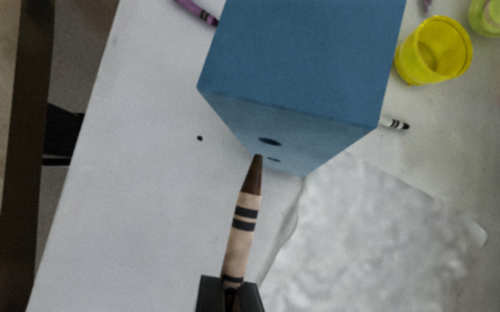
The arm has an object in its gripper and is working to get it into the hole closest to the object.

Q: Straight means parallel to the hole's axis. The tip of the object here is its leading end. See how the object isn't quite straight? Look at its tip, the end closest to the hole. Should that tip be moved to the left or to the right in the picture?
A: Right
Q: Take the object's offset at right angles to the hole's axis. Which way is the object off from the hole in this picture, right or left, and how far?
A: Left, 2.4 mm
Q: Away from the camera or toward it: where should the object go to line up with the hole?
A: Away from it
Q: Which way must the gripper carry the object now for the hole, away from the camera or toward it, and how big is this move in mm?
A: Away from the camera, 8.1 mm.
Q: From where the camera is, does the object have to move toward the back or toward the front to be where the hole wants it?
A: back
